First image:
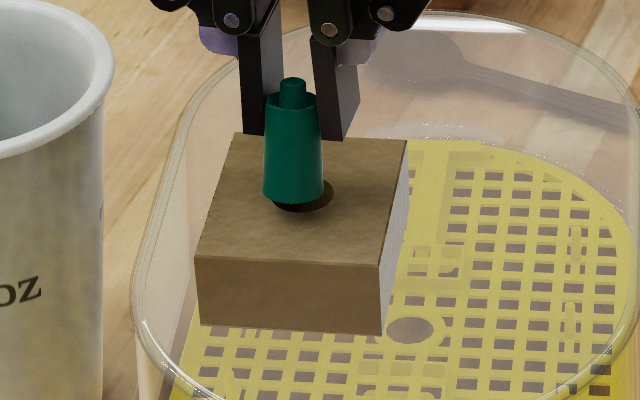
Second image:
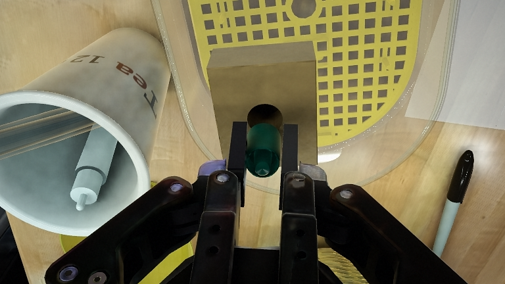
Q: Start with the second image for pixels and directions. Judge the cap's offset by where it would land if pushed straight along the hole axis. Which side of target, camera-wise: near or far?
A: Far.

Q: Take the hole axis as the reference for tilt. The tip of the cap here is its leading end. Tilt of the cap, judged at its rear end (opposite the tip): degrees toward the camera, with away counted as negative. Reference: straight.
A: 12°

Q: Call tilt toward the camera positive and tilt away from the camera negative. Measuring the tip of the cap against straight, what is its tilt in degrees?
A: -12°
